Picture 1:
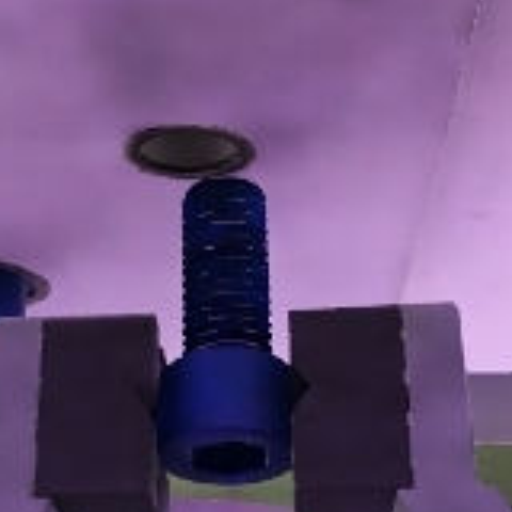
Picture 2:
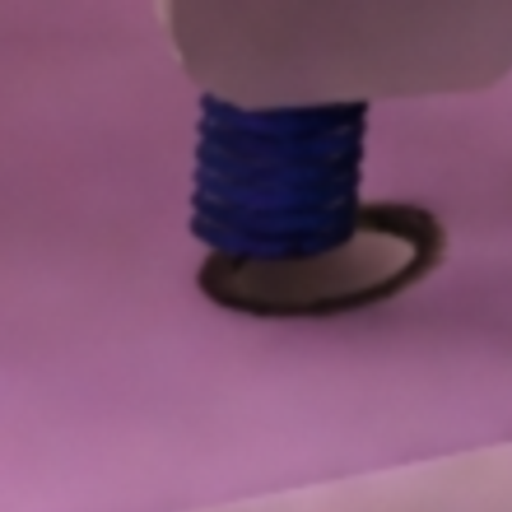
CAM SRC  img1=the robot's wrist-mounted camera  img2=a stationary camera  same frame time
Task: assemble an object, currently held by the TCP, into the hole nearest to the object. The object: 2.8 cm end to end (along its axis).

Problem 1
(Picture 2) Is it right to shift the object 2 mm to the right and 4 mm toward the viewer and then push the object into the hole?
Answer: No. That move goes the wrong way. Tilt the object's rear end 13.6 deg to the left, pivoting on its leading end. Move the object 2 mm to the right and 4 mm away from the viewer. Then push it straight in.
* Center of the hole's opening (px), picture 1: [187, 153]
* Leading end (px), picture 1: [223, 197]
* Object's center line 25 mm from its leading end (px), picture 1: [224, 429]
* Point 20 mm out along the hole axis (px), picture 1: [186, 353]
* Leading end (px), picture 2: [272, 230]
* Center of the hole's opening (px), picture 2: [323, 258]
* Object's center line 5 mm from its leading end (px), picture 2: [280, 135]
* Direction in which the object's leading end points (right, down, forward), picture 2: [-0.11, 0.89, 0.45]
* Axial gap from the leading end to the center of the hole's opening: 4 mm
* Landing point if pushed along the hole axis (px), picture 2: [284, 295]
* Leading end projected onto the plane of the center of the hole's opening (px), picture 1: [223, 163]

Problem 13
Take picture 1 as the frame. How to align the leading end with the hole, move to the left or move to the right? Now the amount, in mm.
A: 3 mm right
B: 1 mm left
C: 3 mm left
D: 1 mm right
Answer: C

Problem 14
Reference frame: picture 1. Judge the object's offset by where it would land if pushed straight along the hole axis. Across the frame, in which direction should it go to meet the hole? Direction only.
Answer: left
